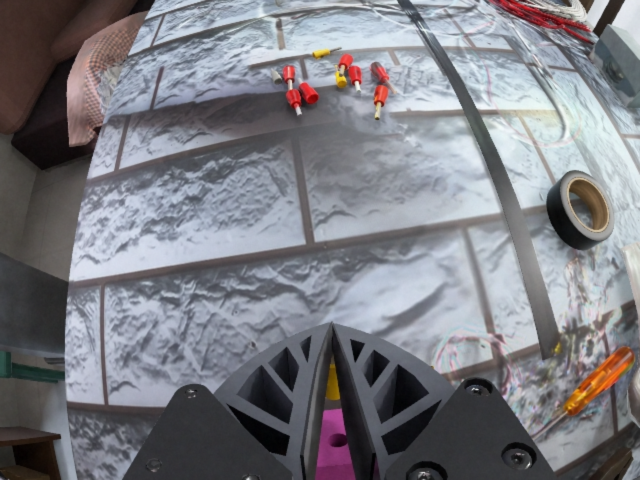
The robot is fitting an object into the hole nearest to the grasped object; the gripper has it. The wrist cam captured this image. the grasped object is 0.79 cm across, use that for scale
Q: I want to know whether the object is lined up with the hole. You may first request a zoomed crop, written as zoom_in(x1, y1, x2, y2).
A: zoom_in(220, 330, 370, 480)
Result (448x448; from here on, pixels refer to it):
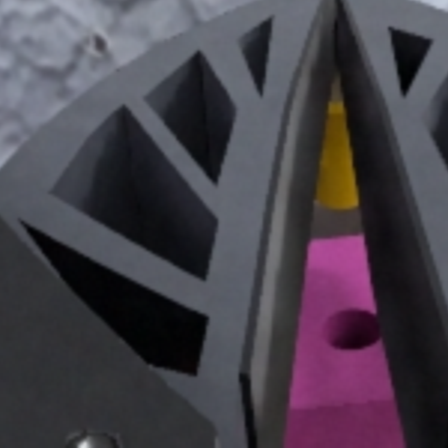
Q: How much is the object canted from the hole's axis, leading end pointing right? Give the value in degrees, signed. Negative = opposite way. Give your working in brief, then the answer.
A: Leading end at (341, 191)
20 mm back along its center line: (334, 71)
If it were straight, that would be at (331, 66)
The difference has a component of 2.3 px right
At about 7.98 px/mm, that's 2.3 / 7.98 = 0.3 mm
Its rear end leans asin(0.3 / 20) = 1° that way, so its leading end points left
Answer: -1
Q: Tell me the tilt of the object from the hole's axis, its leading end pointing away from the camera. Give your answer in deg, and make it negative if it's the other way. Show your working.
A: Leading end at (341, 191)
20 mm back along its center line: (334, 71)
If it were straight, that would be at (331, 66)
The difference has a component of 4.8 px closer to the camera
At about 3.75 px/mm, that's 4.8 / 3.75 = 1.3 mm
Its rear end leans asin(1.3 / 20) = 4° that way, so its leading end points farther from the camera
Answer: 4
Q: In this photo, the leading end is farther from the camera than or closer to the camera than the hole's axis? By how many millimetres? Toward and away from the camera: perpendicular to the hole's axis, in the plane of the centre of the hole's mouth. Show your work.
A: Leading end at (341, 191), hole at (352, 329)
Gap along the axis ≈ 22.4 mm
Pushed straight in, it lands at (351, 309)
Its miss has a component of 20.2 px farther from the camera
Scale that way ≈ 4.52 px/mm
Offset = 20.2 / 4.52 = 4.5 mm
Answer: farther, 4.5 mm
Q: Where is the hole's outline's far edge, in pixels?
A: (350, 308)
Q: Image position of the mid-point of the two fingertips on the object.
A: (334, 56)
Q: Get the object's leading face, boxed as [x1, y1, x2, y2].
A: [312, 173, 371, 210]
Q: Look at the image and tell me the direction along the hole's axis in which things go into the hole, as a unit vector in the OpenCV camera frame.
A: [0.08, 0.99, 0.15]
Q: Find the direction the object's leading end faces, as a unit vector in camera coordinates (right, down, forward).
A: [0.07, 0.98, 0.21]
